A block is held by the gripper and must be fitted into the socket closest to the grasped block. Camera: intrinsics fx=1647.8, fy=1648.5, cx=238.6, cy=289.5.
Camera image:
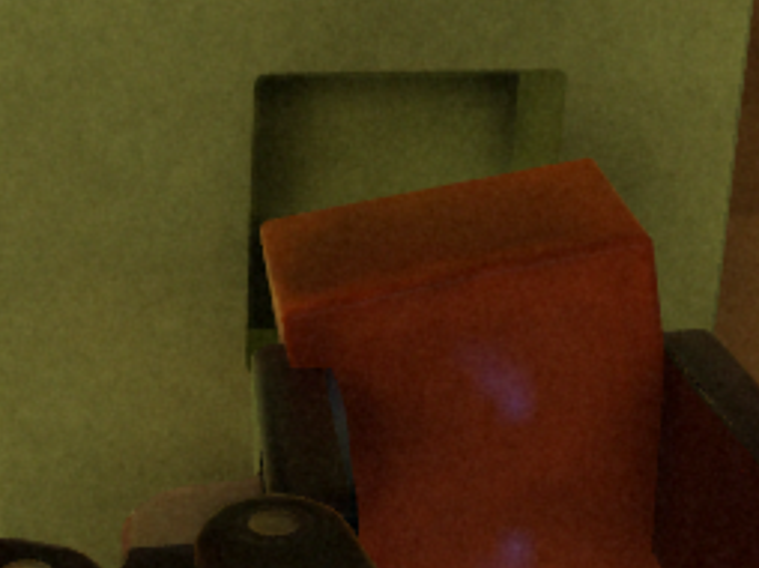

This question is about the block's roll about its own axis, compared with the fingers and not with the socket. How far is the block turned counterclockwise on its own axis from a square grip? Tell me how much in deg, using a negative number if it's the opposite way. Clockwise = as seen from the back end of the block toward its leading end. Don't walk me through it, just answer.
+9.3
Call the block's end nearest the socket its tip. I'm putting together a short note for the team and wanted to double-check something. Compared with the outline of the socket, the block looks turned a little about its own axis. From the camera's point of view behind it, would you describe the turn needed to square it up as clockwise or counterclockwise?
Clockwise
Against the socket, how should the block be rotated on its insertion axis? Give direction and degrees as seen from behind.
Clockwise 12.1°
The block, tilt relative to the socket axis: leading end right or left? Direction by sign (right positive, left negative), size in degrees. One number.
+7.0
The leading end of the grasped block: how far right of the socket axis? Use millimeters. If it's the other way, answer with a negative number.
+0.9
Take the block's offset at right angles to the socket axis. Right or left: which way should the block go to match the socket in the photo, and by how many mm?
Left, 0.9 mm
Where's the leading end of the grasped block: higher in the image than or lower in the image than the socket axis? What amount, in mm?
8.6 mm lower
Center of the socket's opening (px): (404, 225)
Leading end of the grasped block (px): (447, 338)
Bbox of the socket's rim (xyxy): [245, 69, 567, 376]
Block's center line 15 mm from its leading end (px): (470, 391)
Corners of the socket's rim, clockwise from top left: (252, 72), (567, 69), (543, 364), (245, 376)
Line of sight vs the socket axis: 21.9 degrees
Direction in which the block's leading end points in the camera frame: [-0.04, -0.35, 0.94]
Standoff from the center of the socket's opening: 16.7 mm
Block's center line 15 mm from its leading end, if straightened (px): (488, 386)
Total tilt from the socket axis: 7.3 degrees
